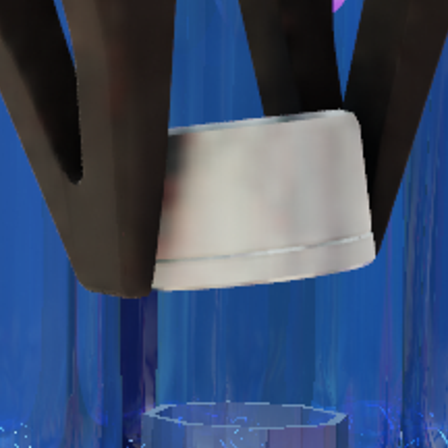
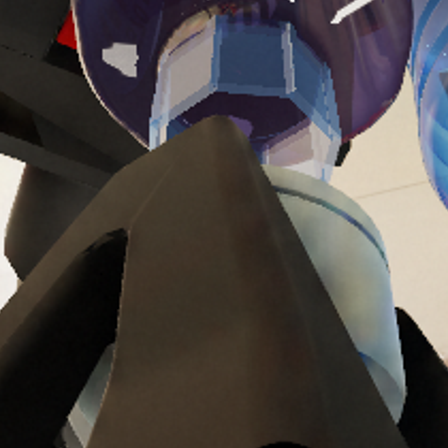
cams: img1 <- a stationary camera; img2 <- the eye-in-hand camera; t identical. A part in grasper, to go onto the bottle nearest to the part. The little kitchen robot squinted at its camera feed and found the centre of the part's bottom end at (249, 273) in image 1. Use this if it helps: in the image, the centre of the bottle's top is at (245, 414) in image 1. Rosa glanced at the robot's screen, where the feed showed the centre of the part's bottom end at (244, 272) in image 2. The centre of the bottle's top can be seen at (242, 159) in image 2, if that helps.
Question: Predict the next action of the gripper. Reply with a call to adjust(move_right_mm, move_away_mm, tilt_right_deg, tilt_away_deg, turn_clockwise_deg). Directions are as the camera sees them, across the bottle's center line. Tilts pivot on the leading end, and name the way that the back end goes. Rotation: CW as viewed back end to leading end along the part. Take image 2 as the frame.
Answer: adjust(-0.3, -0.2, 3, 7, 0)
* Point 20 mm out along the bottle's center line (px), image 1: (248, 259)
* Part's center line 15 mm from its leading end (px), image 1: (237, 157)
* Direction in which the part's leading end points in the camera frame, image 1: [0.11, 0.99, 0.07]
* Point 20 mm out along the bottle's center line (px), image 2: (242, 284)
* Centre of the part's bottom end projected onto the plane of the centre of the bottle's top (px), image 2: (244, 160)
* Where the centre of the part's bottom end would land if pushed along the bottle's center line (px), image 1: (247, 414)
